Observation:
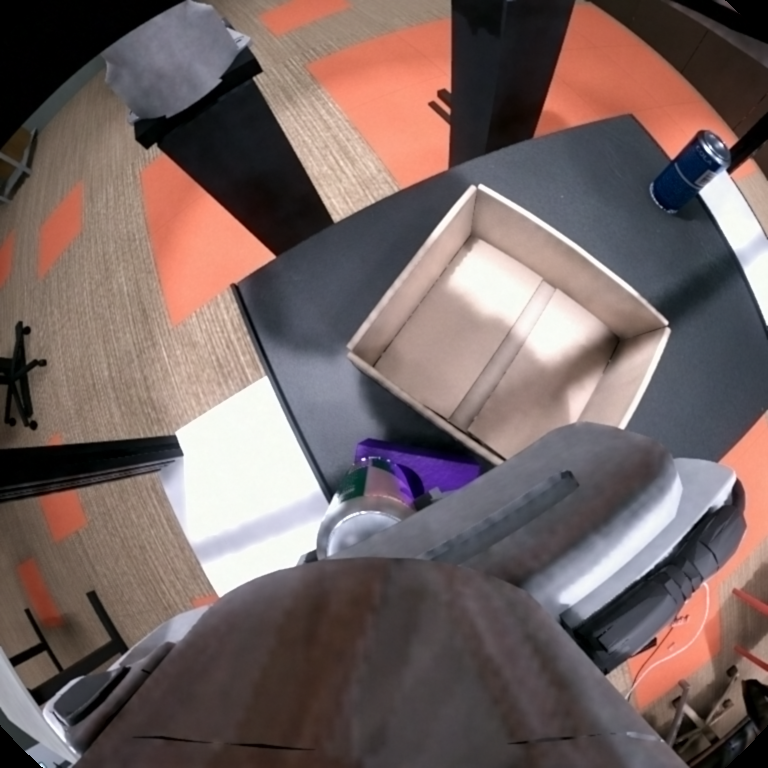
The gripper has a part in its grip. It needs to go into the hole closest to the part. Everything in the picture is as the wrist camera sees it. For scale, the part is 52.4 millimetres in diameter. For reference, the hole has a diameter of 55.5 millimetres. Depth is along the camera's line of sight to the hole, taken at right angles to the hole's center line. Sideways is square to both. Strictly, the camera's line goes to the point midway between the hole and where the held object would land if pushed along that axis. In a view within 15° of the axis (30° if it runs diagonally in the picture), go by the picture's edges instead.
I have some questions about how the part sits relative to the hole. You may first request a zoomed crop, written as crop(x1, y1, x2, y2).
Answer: crop(250, 370, 450, 570)
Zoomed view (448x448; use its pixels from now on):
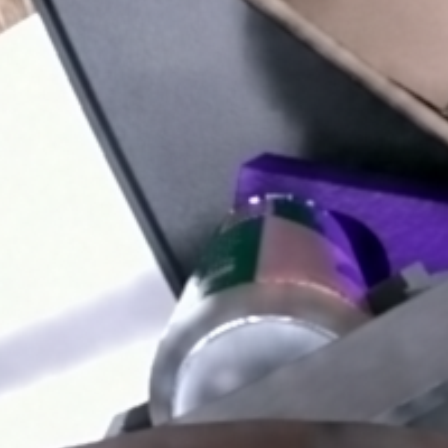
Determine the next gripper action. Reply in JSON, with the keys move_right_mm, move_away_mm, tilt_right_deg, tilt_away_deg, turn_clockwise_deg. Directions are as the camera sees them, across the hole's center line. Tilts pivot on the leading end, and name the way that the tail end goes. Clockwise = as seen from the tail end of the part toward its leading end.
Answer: {"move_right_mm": 16.1, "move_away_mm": 4.6, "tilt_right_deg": -7, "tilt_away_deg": 4, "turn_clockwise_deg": 0}
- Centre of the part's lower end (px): [279, 264]
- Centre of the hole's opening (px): [320, 277]
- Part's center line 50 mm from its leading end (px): [277, 301]
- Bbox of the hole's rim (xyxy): [251, 209, 391, 343]
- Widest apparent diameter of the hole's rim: 141 px
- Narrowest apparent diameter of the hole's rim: 133 px
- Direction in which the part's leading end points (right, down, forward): [-0.02, 0.07, 1.00]
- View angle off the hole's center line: 16°
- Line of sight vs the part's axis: 13°
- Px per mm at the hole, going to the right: 2.5
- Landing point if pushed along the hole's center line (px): [289, 249]
